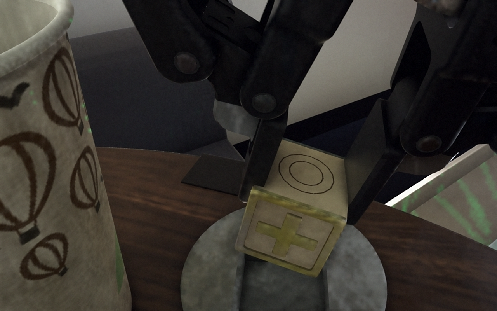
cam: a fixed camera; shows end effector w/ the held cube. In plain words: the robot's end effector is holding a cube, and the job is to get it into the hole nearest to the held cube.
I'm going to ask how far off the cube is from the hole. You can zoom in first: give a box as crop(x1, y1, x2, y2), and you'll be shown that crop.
crop(170, 81, 400, 311)
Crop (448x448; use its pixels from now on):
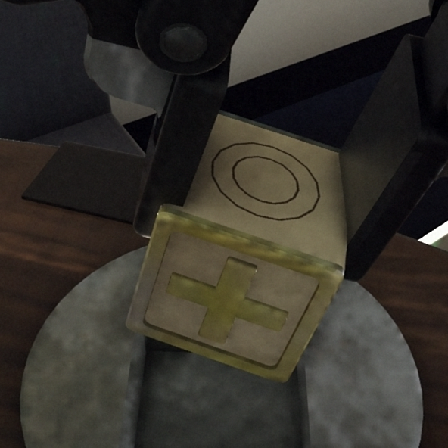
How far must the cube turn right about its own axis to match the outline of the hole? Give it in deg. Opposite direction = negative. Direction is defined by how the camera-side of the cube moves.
+9
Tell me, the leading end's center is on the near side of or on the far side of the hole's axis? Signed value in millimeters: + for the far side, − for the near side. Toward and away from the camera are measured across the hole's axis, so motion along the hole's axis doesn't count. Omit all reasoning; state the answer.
+10.5
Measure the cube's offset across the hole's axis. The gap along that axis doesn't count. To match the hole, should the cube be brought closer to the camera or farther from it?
Closer
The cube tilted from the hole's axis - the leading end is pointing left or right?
Left
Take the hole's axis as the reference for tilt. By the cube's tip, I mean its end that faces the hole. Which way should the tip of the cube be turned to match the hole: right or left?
Right
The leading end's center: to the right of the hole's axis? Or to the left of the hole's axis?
Right
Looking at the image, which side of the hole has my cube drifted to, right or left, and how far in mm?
Right, 1.1 mm
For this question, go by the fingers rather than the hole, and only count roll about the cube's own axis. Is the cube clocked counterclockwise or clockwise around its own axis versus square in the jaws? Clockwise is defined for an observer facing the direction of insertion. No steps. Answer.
Clockwise
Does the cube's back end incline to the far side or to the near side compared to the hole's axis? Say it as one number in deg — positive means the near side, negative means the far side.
+1
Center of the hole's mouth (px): (216, 370)
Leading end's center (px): (220, 292)
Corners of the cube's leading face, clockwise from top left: (166, 214), (303, 261), (285, 386), (123, 329)
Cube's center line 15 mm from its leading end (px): (242, 237)
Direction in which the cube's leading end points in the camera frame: [-0.20, 0.76, 0.62]
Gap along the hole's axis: 9.5 mm
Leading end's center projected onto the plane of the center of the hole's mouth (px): (220, 325)
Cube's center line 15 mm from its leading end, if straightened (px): (218, 235)
